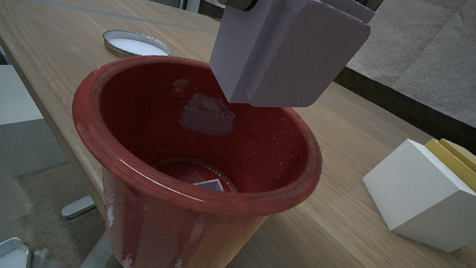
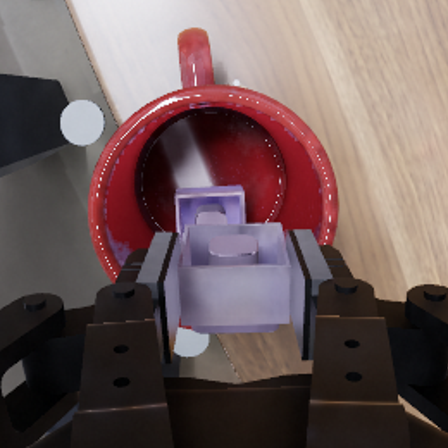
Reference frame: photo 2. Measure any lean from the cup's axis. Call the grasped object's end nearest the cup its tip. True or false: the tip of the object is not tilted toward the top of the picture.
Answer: False
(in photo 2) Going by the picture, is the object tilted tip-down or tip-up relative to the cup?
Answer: tip-up
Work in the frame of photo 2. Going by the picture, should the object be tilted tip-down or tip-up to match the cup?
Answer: tip-down
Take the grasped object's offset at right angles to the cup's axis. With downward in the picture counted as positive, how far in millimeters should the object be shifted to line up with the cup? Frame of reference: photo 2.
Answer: -9.0 mm
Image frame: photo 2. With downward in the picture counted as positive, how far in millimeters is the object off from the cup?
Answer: +9.0 mm
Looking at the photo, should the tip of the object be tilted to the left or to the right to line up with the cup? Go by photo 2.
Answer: To the left.
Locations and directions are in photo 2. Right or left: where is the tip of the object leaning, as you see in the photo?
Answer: right
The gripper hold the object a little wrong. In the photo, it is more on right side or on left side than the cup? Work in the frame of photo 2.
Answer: Right side
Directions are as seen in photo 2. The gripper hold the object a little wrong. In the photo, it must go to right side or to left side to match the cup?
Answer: Left side
